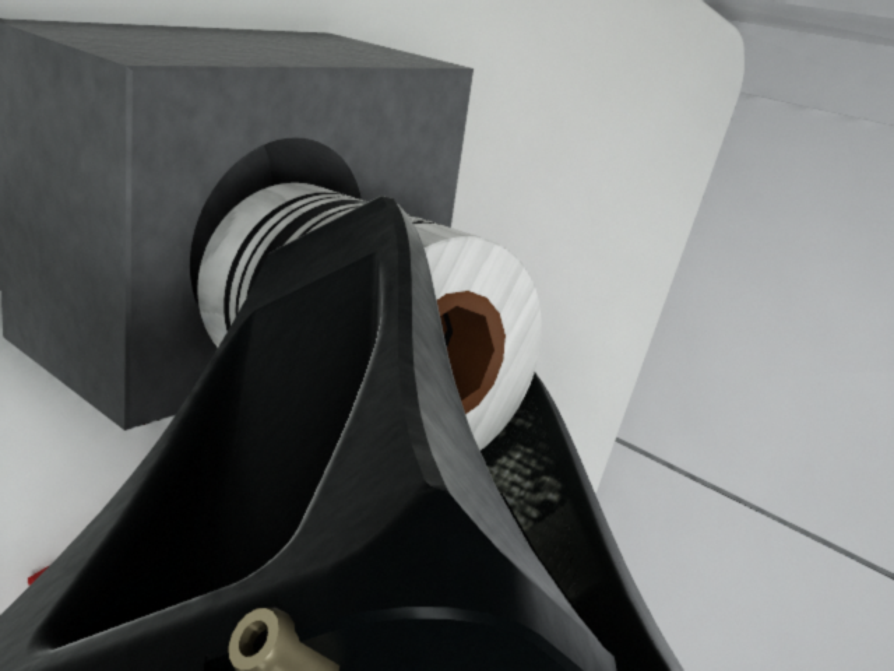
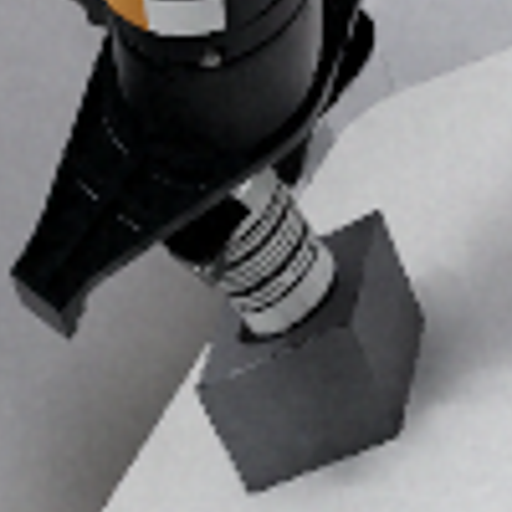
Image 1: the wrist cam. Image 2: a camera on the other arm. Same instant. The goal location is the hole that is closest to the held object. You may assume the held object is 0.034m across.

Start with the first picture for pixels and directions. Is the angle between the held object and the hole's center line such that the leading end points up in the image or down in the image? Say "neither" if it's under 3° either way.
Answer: neither

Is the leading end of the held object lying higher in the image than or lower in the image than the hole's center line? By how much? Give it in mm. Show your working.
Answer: Leading end at (289, 280), hole at (283, 245)
Gap along the axis ≈ 5.0 mm
Pushed straight in, it lands at (271, 271)
Its miss has a component of 28.1 px down in the image
Scale that way ≈ 5.64 px/mm
Offset = 28.1 / 5.64 = 5.0 mm
Answer: lower, 5.0 mm

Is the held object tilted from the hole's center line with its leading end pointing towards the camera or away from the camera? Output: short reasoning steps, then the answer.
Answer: Leading end at (289, 280)
30 mm back along its center line: (387, 326)
If it were straight, that would be at (412, 341)
The difference has a component of 25.3 px towards the camera
At about 4.04 px/mm, that's 25.3 / 4.04 = 6.3 mm
Its rear end leans asin(6.3 / 30) = 12° that way, so its leading end points away from the camera
Answer: away
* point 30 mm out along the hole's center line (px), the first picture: (403, 301)
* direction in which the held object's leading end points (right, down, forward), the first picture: [-0.62, -0.28, 0.74]
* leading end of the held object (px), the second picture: (291, 293)
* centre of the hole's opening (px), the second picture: (287, 308)
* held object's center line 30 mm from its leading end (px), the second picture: (244, 226)
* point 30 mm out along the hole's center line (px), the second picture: (250, 228)
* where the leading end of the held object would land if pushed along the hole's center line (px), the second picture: (297, 306)
